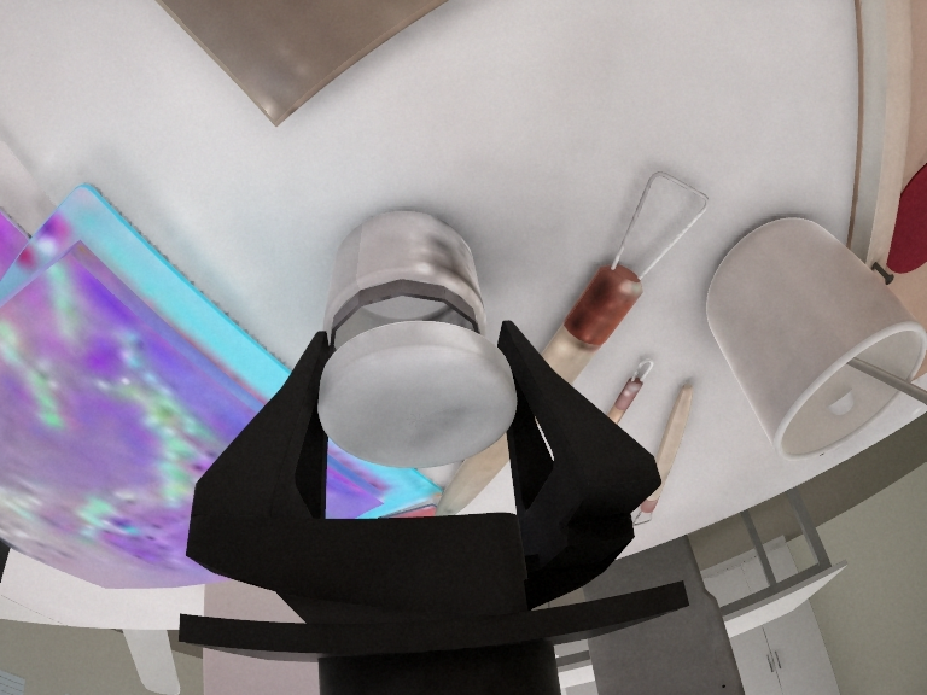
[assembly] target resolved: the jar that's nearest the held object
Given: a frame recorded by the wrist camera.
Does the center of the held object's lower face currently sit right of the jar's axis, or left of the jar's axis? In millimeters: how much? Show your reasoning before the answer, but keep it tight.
Leading end at (416, 392), jar at (405, 355)
Gap along the axis ≈ 19.1 mm
Pushed straight on, it lands at (414, 349)
Its miss has a component of 8.8 px right
Scale that way ≈ 2.91 px/mm
Offset = 8.8 / 2.91 = 3.0 mm
=> right, 3.0 mm

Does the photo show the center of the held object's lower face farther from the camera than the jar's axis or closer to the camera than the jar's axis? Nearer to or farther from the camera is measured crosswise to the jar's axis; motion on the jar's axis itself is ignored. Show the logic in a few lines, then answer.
Leading end at (416, 392), jar at (405, 355)
Gap along the axis ≈ 19.1 mm
Pushed straight on, it lands at (414, 349)
Its miss has a component of 4.9 px closer to the camera
Scale that way ≈ 2.06 px/mm
Offset = 4.9 / 2.06 = 2.4 mm
=> closer

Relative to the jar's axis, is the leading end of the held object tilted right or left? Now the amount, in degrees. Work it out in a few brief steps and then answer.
Leading end at (416, 392)
10 mm back along its center line: (418, 417)
If it were straight, that would be at (418, 417)
The difference has a component of 0.0 px right
At about 3.32 px/mm, that's 0.0 / 3.32 = 0.0 mm
Its rear end leans asin(0.0 / 10) = 0° that way
=> 0 degrees

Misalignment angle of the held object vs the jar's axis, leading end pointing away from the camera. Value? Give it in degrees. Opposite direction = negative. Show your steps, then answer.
If it were straight, the held object would be seen about 50° from end-on
It's seen about 51° from end-on
Its rear end leans 51 - 50 = 1° farther from the camera, so its leading end points closer to the camera
=> -1
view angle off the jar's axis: 45 degrees
